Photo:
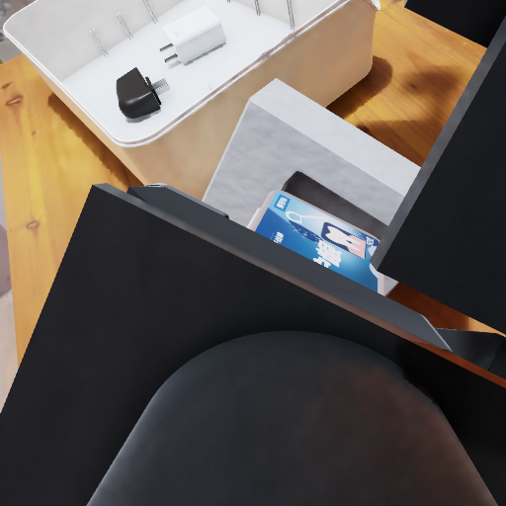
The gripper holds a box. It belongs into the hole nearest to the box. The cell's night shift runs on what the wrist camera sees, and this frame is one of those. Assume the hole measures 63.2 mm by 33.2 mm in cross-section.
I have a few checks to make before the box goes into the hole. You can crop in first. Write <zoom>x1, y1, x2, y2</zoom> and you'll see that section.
<zoom>200, 20, 500, 320</zoom>
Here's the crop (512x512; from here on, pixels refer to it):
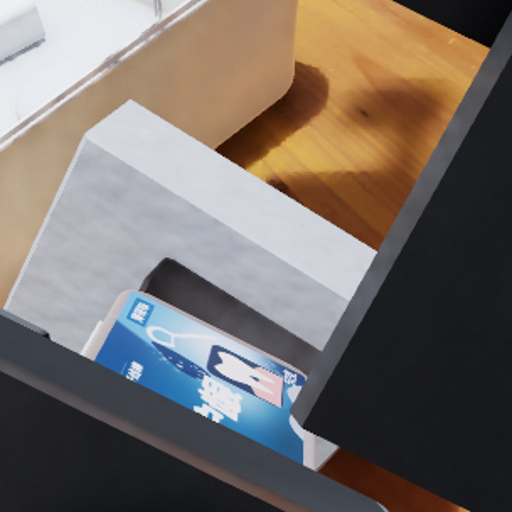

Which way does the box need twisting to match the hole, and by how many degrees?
Clockwise, 4°

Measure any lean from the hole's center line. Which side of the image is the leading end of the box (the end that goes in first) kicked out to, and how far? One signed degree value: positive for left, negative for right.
5°

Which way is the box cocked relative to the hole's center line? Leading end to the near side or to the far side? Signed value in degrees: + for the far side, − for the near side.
5

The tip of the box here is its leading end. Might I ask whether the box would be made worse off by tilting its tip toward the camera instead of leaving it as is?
No

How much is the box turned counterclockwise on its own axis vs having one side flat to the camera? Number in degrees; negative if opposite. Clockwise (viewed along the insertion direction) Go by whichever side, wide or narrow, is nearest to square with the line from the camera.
-14
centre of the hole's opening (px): (224, 351)
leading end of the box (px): (196, 369)
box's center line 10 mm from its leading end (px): (192, 386)
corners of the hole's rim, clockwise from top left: (161, 251), (349, 368), (283, 443), (111, 335)
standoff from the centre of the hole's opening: 15 mm
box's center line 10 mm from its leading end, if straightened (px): (188, 387)
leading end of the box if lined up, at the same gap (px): (213, 376)
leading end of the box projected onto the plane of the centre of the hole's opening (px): (208, 344)
